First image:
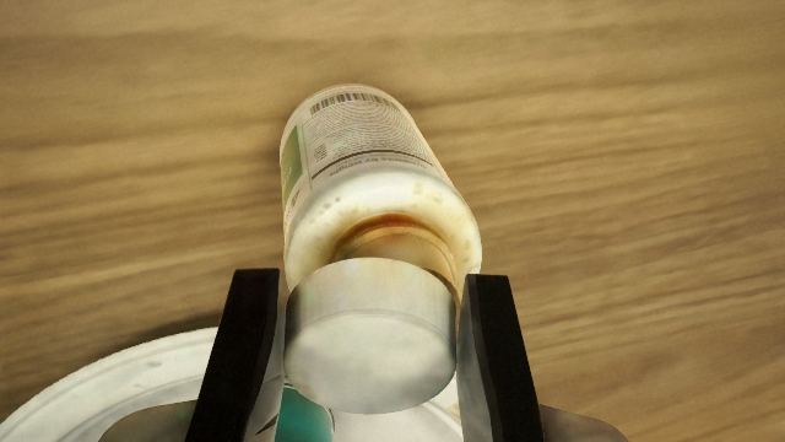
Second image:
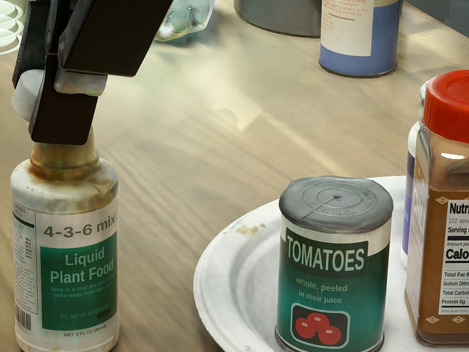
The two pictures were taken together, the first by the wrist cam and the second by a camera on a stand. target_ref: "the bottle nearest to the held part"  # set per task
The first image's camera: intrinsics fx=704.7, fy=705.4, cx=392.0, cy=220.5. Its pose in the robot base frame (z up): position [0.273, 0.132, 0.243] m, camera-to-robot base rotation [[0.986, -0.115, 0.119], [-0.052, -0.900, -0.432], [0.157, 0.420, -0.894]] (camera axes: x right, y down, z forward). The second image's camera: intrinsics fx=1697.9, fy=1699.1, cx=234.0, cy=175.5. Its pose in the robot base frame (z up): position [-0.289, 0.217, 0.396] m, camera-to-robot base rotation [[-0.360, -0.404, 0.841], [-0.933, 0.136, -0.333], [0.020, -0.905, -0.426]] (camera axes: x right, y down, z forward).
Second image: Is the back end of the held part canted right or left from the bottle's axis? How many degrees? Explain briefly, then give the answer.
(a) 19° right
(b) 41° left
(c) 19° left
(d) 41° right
Leading end at (46, 113)
10 mm back along its center line: (54, 90)
If it were straight, that would be at (45, 88)
The difference has a component of 8.6 px right
At about 2.7 px/mm, that's 8.6 / 2.7 = 3.2 mm
Its back end leans asin(3.2 / 10) = 19° that way, so its leading end points left
Answer: a
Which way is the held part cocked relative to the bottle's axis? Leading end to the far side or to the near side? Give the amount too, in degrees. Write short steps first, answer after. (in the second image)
Leading end at (46, 113)
10 mm back along its center line: (54, 90)
If it were straight, that would be at (45, 88)
The difference has a component of 0.7 px to the near side
At about 1.02 px/mm, that's 0.7 / 1.02 = 0.7 mm
Its back end leans asin(0.7 / 10) = 4° that way, so its leading end points to the far side
Answer: far side, 4°
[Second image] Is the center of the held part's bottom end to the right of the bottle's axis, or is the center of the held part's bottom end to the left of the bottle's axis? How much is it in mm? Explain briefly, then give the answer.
Leading end at (46, 113), bottle at (63, 128)
Gap along the axis ≈ 10.1 mm
Pushed straight on, it lands at (46, 138)
Its miss has a component of 17.2 px left
Scale that way ≈ 2.64 px/mm
Offset = 17.2 / 2.64 = 6.5 mm
Answer: left, 6.5 mm
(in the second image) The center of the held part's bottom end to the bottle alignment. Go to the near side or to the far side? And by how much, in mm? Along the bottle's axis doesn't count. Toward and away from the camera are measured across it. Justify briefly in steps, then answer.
The second image: leading end at (46, 113), bottle at (63, 128)
The first image: leading end at (370, 313), bottle at (403, 317)
Let g be the gap along the axis, d the offset away from the second image's camera, and s the offset to the right in the second image
s ≈ -6.5 mm
In the second image it looks 5.7 mm out along the axis: 0.92 g + 0.4 d = 5.7
In the first image it looks -4.8 mm across the axis (right is positive): 0.89 d - 0.45 s = -4.8
Solving: g = 10.0 mm, d = -8.7 mm
Answer: far side, 8.7 mm
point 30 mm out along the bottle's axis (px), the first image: (437, 428)
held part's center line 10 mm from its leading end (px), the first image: (370, 362)
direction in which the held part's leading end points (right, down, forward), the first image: [-0.02, -0.68, 0.74]
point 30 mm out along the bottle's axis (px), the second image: (62, 55)
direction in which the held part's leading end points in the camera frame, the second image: [-0.34, 0.83, 0.43]
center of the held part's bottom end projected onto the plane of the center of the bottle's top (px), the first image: (363, 282)
